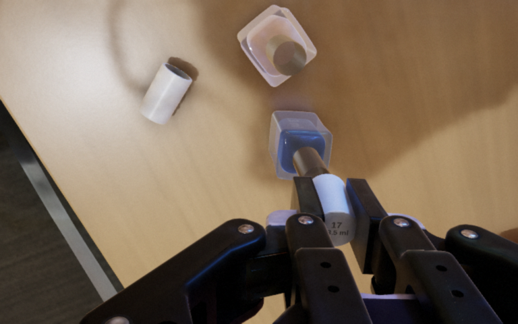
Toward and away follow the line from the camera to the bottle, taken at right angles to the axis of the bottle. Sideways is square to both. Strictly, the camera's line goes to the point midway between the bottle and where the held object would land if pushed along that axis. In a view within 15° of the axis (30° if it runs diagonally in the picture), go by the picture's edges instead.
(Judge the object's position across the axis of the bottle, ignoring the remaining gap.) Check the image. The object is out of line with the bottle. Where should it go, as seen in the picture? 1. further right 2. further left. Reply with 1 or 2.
2
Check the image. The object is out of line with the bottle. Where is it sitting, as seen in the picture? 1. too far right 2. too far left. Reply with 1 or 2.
1
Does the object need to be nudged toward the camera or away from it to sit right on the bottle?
Toward it
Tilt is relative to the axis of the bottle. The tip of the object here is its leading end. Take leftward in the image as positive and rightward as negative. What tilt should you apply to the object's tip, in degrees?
7°
